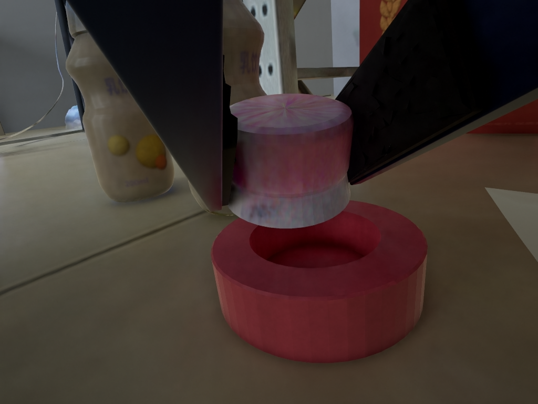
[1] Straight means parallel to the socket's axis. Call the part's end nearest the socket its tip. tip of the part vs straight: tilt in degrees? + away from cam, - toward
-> +14°
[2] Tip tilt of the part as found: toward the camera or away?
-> As found, the tip is tilted 14° away from the camera.
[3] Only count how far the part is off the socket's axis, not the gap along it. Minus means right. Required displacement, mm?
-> -7.2 mm
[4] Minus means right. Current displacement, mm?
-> 7.2 mm
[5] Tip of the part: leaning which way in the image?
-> Left
